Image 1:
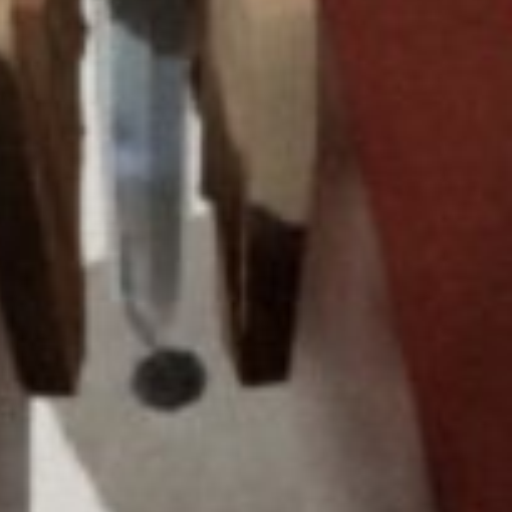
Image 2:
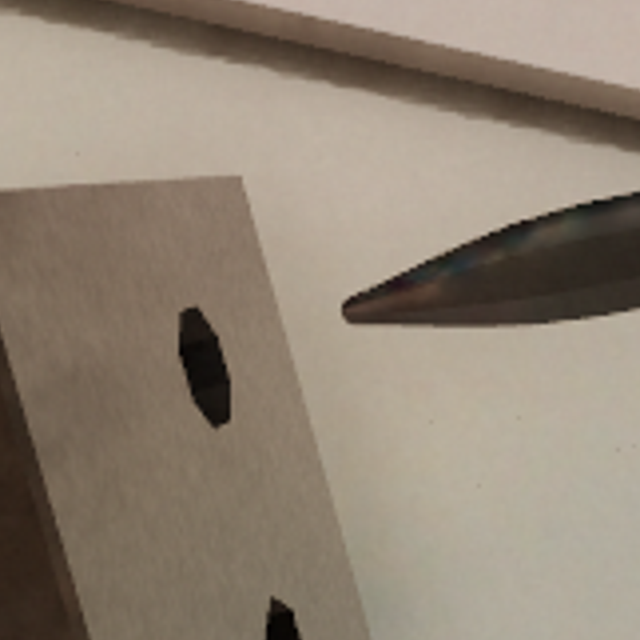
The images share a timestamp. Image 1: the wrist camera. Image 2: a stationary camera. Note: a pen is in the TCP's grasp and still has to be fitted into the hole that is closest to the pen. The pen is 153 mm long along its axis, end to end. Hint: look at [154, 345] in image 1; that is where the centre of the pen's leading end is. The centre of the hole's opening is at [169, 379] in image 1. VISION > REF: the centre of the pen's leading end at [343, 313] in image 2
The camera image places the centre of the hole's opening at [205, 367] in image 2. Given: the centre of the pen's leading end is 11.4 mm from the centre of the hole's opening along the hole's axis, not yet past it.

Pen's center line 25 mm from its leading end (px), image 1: [146, 228]
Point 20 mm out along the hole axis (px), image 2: [473, 294]
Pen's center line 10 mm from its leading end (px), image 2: [478, 284]
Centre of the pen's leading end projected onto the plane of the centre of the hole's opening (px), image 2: [189, 355]
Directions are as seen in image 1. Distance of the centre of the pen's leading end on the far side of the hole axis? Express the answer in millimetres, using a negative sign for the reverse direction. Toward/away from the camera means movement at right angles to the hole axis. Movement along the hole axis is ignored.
-3
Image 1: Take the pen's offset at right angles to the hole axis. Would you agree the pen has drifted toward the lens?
Yes
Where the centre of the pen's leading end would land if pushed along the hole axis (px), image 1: [169, 398]
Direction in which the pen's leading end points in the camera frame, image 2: [-0.90, 0.19, 0.39]
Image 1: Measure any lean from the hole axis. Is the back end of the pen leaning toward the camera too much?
Yes
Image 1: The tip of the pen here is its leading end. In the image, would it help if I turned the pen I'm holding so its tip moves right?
Yes
